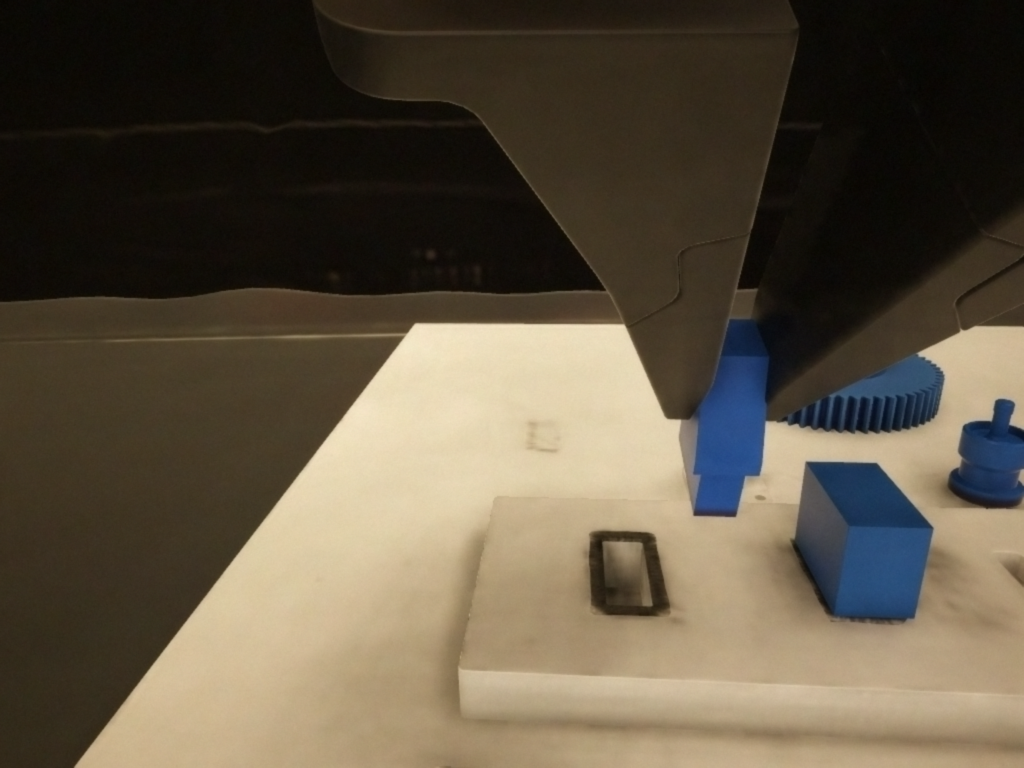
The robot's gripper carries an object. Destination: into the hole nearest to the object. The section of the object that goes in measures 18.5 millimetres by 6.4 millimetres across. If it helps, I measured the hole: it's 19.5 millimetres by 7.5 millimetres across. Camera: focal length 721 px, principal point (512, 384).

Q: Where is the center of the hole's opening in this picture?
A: (625, 569)
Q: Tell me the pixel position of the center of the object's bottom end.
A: (705, 474)
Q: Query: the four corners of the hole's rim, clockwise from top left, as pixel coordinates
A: (601, 537), (643, 538), (654, 606), (605, 605)
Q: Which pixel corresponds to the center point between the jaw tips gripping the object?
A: (709, 402)
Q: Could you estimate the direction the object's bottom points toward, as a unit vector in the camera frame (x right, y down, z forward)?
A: [0.02, 0.81, 0.59]
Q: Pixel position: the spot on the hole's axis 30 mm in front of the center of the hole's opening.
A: (633, 405)
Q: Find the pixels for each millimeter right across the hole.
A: 6.0
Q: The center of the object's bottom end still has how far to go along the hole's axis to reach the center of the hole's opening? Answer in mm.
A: 17.2 mm
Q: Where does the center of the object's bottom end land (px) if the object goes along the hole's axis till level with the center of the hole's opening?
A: (697, 564)
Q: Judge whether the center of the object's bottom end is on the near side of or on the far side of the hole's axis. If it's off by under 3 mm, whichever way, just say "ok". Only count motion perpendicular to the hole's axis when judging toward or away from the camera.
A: Far side
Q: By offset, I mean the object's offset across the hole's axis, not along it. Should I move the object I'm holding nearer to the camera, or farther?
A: I should move it nearer.
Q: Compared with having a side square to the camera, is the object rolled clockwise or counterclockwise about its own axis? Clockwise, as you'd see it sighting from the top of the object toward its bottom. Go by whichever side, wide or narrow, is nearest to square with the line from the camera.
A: Counterclockwise
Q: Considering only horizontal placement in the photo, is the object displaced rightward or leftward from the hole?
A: It's displaced rightward.
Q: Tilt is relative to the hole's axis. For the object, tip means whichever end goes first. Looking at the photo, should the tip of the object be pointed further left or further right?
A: It should be pointed further right.
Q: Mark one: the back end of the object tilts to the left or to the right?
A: right
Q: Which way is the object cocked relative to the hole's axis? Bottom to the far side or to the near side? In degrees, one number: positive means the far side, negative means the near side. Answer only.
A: +15.7
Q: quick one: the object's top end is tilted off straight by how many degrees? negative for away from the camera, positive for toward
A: +15.7°
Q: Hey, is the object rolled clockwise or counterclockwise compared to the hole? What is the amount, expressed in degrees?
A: Counterclockwise, 0.8°
